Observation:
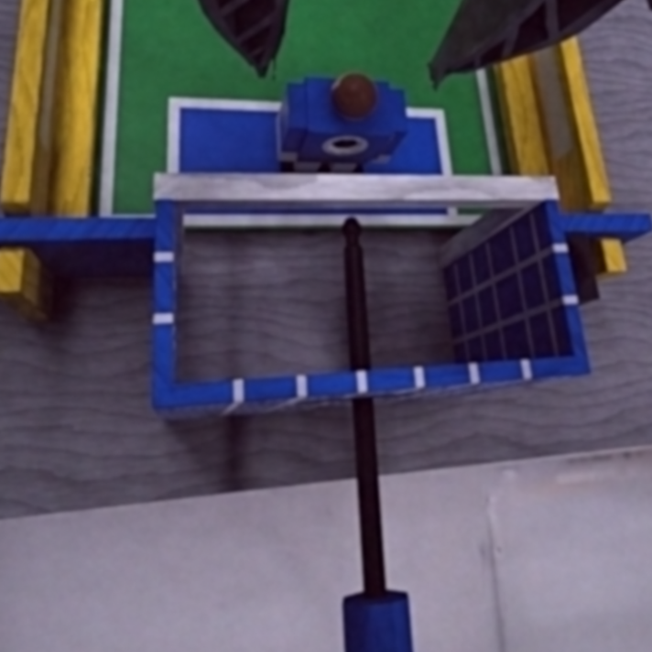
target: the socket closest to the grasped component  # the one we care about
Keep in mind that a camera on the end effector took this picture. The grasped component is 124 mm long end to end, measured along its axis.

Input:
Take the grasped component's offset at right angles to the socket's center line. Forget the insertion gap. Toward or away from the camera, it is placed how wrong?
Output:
Too much toward the camera
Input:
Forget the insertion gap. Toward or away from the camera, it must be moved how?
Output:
Away from the camera
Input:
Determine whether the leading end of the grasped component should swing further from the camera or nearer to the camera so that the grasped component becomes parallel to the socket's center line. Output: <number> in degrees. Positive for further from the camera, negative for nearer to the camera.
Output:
-1
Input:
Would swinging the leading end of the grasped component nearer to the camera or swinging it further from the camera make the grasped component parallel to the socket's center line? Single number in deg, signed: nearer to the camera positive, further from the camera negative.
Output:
1
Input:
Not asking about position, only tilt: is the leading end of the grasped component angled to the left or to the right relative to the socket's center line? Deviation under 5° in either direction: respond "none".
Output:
none
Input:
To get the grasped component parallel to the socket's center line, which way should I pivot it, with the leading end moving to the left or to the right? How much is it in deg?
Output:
1° left
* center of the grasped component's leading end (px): [350, 217]
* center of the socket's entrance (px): [345, 145]
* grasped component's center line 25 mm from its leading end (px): [357, 315]
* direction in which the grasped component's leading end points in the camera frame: [-0.07, -0.93, 0.35]
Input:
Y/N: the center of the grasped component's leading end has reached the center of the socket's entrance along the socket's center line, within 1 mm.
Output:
no
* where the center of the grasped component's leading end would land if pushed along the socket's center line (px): [345, 143]
